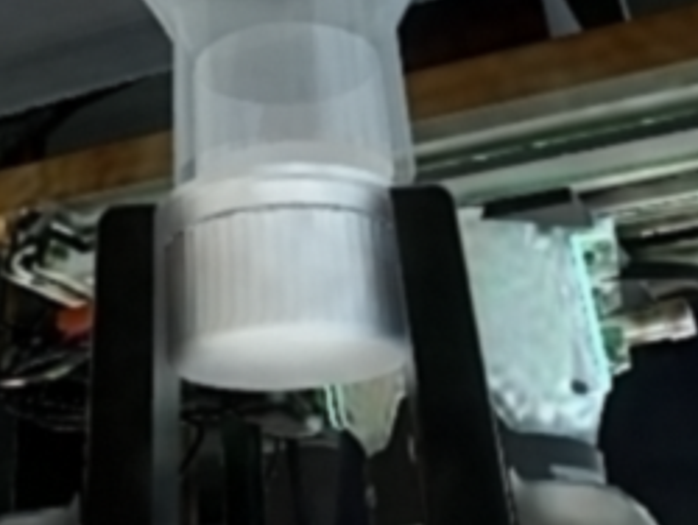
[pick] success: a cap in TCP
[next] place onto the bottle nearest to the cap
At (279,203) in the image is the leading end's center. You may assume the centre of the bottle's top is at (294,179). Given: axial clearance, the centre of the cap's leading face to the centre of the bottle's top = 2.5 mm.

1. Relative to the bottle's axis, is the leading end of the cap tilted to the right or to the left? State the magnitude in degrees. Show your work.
Leading end at (279,203)
10 mm back along its center line: (286,299)
If it were straight, that would be at (285,298)
The difference has a component of 0.2 px to the right
At about 9.52 px/mm, that's 0.2 / 9.52 = 0.0 mm
Its tail end leans asin(0.0 / 10) = 0° that way
Answer: 0°
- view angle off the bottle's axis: 70°
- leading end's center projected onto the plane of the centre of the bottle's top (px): (278,180)
